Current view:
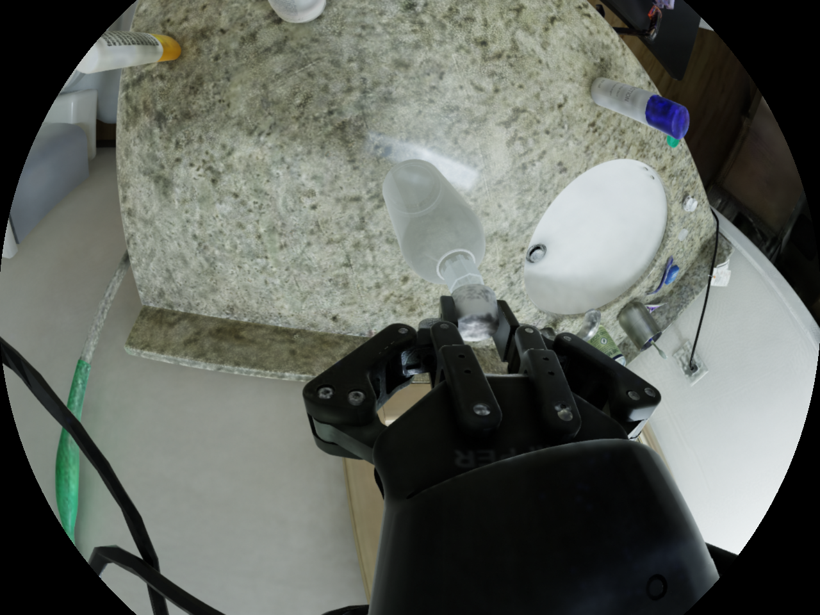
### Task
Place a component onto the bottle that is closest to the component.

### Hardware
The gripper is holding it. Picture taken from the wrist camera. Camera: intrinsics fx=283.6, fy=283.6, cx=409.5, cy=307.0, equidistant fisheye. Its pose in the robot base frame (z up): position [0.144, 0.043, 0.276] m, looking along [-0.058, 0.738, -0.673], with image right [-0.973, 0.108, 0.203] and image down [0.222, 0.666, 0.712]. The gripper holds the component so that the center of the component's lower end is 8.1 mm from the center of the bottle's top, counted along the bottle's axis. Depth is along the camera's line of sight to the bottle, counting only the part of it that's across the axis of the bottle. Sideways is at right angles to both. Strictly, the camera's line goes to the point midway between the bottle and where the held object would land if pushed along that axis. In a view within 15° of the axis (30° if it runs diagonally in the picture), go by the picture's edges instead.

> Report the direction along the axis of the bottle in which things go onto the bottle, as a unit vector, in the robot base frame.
[0.00, 0.00, -1.00]
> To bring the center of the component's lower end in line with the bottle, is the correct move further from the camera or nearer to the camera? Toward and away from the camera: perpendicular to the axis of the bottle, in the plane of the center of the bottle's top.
nearer
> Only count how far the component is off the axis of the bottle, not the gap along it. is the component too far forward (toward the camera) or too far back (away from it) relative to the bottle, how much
too far back, 2.8 mm
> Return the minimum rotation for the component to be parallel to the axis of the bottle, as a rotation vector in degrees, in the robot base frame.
[5, -16, 0]
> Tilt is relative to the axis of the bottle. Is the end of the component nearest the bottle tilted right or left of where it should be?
right
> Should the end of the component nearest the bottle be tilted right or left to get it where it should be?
left
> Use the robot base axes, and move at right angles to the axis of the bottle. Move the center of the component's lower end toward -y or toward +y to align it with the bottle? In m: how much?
0.0027 m -y
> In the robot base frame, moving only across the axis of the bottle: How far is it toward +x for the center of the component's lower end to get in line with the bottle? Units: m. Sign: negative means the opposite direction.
0.0007
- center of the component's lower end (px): x=472, y=299
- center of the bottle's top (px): x=467, y=287
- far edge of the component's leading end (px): x=479, y=312
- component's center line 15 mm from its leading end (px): x=474, y=319
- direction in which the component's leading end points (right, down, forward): [0.07, -0.80, 0.60]
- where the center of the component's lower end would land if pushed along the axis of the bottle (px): x=468, y=290
